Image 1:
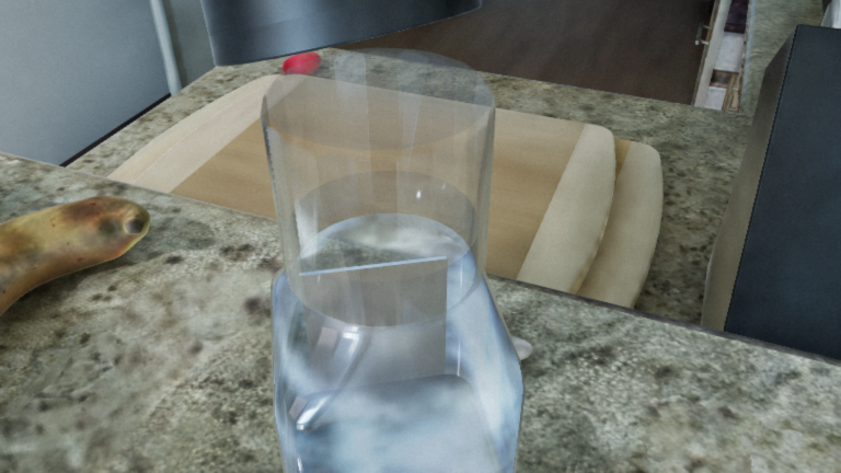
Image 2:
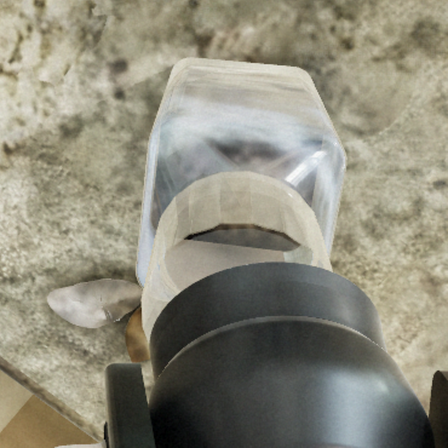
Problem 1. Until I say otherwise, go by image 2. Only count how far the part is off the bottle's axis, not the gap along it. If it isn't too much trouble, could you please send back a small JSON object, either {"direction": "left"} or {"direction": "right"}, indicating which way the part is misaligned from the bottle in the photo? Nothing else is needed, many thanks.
{"direction": "right"}
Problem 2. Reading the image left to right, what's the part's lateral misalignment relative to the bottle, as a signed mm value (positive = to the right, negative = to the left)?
+4.9 mm
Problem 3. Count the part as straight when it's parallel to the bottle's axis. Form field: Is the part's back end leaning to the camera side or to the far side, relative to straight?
The back end leans 20.5° to the far side.
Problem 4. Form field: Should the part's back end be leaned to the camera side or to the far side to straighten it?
The back end should be leaned 20.5° to the camera side.
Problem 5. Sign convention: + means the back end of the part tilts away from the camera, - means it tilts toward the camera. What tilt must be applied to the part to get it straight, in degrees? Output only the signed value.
-20.5
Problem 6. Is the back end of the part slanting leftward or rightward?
It slants rightward.
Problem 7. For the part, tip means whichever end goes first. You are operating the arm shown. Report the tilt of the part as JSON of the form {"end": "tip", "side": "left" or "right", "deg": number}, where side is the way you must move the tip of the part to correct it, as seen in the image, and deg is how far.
{"end": "tip", "side": "right", "deg": 4.9}
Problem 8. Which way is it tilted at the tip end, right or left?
left
